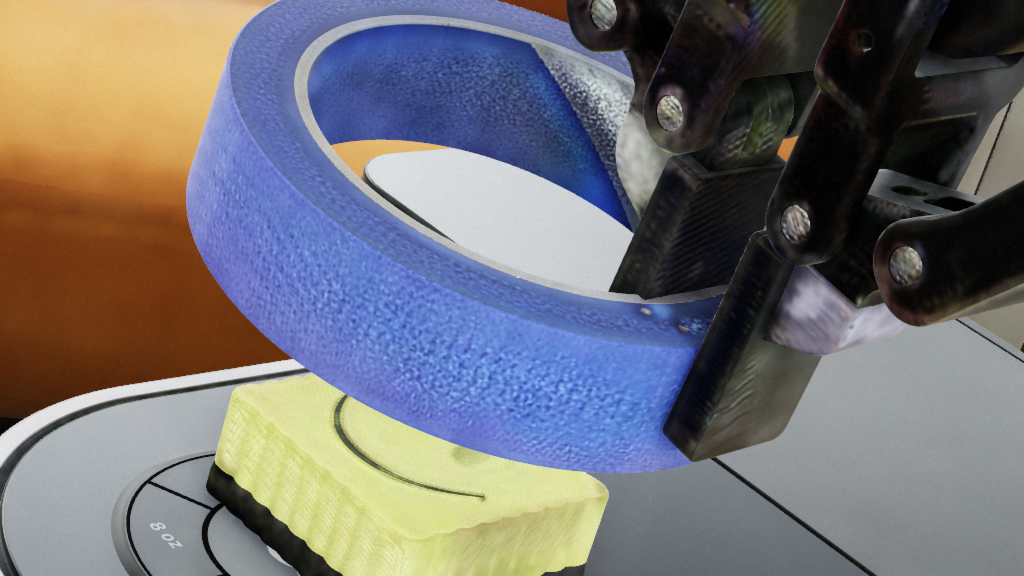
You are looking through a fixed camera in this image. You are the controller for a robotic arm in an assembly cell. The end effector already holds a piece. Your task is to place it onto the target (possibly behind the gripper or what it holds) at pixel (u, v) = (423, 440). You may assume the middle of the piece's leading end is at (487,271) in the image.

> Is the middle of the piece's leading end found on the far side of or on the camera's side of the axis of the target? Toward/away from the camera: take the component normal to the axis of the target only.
Camera's side

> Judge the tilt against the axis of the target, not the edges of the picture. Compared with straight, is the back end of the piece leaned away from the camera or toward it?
Toward the camera

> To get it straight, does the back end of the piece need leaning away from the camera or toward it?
Away from the camera

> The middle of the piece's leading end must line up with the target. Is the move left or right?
Left

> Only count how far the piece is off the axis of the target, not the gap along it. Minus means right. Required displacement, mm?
2.0 mm

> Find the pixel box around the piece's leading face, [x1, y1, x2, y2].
[184, 99, 774, 474]

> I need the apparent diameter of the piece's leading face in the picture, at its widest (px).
622 px

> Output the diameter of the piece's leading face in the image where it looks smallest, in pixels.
314 px

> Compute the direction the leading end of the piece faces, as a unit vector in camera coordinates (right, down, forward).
[-0.34, 0.80, 0.50]

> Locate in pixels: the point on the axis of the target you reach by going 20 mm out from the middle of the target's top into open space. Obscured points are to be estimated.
(453,340)

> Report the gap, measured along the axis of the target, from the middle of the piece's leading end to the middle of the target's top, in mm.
36.4 mm

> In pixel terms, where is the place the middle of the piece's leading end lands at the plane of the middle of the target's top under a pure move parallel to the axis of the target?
(430,457)

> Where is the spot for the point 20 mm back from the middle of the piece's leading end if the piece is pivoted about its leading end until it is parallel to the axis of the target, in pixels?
(520,162)
